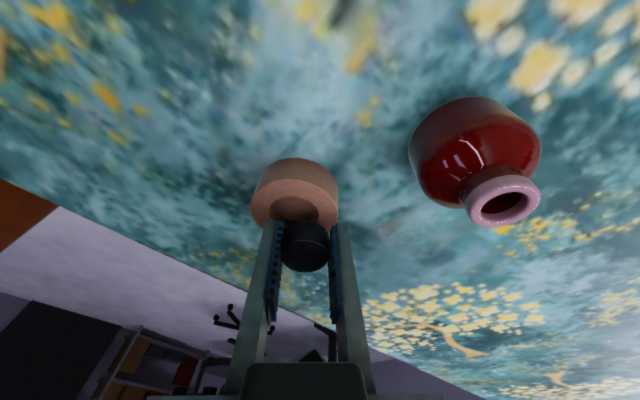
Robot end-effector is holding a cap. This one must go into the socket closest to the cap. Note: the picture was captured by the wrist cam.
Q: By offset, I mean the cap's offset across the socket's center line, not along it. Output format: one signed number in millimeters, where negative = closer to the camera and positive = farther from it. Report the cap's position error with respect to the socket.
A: 5
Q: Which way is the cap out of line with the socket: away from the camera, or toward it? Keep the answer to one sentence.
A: It is out of line away from the camera.
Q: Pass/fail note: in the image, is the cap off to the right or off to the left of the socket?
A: Off to the right
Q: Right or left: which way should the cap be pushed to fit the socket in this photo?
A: It should be pushed to the left.
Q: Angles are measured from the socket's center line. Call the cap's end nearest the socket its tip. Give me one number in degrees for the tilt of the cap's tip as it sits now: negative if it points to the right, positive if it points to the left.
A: +4°
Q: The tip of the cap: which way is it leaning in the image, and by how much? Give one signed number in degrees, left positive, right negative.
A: 4°
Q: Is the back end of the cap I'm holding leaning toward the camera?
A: Yes.
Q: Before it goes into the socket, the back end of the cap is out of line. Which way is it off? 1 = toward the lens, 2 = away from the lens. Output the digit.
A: 1
